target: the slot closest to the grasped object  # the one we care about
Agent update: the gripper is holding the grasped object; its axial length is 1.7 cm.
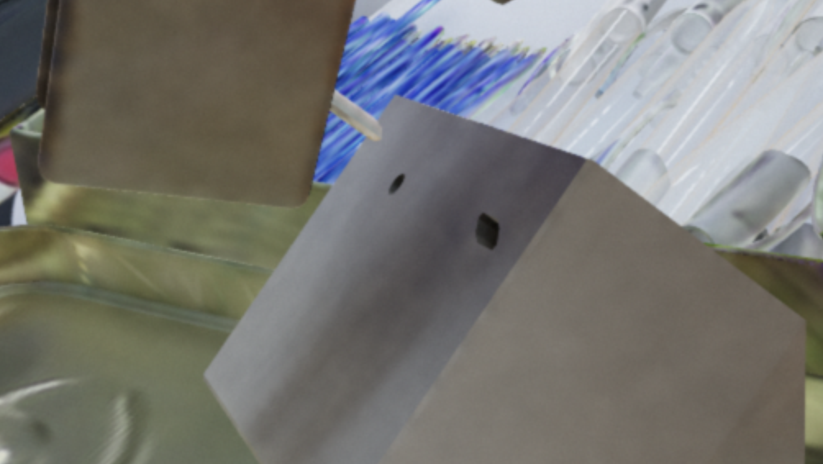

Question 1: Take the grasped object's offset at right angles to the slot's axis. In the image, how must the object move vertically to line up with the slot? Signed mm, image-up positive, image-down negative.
-1.7 mm
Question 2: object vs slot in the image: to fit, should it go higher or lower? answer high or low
low
